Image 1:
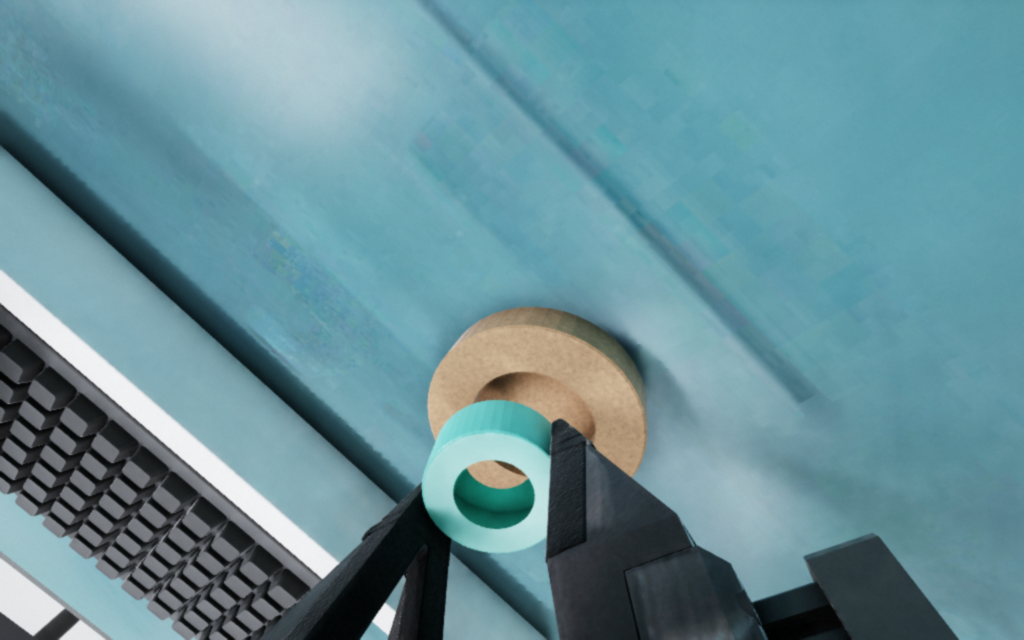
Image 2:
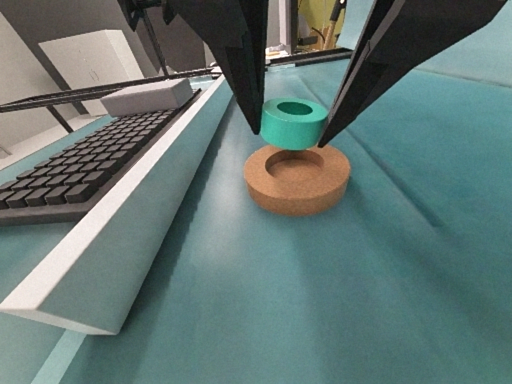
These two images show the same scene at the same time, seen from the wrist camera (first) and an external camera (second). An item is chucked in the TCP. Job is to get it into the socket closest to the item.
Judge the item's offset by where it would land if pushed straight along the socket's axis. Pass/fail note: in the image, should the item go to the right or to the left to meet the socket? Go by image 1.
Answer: To the right
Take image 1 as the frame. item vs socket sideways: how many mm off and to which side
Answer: 6.4 mm, left
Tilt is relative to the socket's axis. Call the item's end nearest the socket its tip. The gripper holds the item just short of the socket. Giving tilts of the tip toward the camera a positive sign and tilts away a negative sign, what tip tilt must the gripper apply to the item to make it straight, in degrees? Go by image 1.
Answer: +8.4°
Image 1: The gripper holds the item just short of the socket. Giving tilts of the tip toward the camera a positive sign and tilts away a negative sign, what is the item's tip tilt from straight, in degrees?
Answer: -8.4°
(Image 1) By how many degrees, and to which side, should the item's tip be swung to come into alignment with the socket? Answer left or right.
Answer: 7.8 degrees, right
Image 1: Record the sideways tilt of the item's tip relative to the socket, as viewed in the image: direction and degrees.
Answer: Left, 7.8°
